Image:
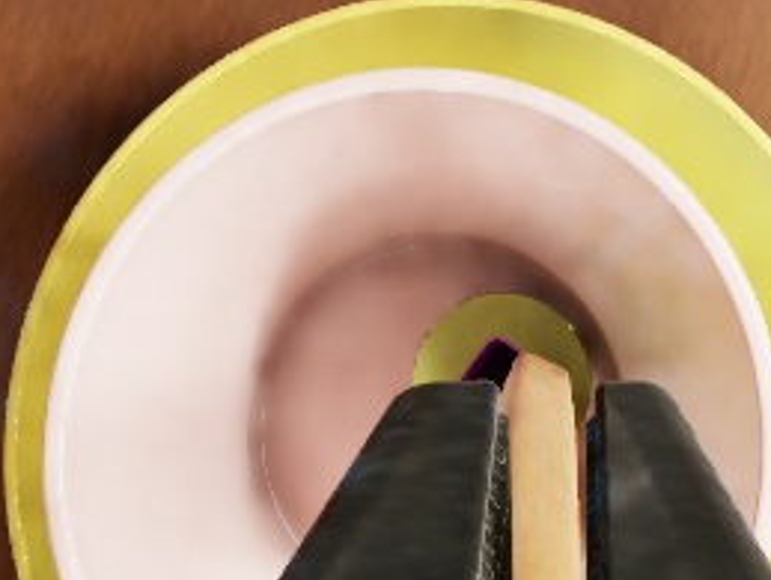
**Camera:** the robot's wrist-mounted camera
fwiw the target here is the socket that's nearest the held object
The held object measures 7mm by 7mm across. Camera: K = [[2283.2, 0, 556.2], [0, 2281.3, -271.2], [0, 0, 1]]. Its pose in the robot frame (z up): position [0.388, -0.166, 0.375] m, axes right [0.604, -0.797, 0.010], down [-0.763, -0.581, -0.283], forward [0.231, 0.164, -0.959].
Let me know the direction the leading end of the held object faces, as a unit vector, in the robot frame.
[0.06, 0.04, -1.00]
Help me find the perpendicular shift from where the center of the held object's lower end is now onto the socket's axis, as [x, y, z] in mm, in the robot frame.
[-2.3, 3.5, 0.0]
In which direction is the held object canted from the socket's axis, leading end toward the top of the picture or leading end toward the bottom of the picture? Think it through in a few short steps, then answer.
Leading end at [534, 386]
50 mm back along its center line: [532, 418]
If it were straight, that would be at [534, 383]
The difference has a component of 35.3 px toward the bottom of the picture
At about 10.28 px/mm, that's 35.3 / 10.28 = 3.4 mm
Its rear end leans asin(3.4 / 50) = 4° that way, so its leading end points toward the top of the picture
Answer: up
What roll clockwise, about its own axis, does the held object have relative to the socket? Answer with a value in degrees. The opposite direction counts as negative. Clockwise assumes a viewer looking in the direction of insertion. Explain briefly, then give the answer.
Across its leading end, its midline runs from [508, 374] to [560, 398]
Matched to the socket, that would run from [512, 368] to [557, 404]
So it's rolled about 14° anticlockwise
Answer: -14
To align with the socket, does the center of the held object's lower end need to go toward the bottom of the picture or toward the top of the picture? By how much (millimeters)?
up, 0.3 mm
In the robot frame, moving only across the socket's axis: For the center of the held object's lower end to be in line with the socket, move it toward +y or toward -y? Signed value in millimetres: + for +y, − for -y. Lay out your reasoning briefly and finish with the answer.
Move to the right ≈ -4.1 mm, along [0.60, -0.80, 0.00]
Move toward the bottom of the picture ≈ -0.3 mm, along [-0.80, -0.60, 0.00]
y: -4.1 × -0.8 + -0.3 × -0.6 = 3.5 mm
Answer: 3.5
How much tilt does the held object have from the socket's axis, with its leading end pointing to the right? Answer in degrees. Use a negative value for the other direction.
0
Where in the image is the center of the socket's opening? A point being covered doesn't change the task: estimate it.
[501, 384]
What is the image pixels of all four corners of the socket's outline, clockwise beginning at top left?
[494, 333], [550, 377], [507, 435], [452, 391]
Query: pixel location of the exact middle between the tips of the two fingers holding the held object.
[513, 517]
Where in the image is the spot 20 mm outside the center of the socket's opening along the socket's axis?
[498, 382]
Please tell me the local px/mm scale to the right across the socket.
8.1
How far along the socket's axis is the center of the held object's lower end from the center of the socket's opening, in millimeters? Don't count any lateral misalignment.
Can't tell exactly from nearly end-on: probably 0 to 26 mm. A look from the side would help.
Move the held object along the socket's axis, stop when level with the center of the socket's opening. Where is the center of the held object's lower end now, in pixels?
[534, 386]
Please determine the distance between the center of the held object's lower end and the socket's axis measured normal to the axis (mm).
4.2 mm
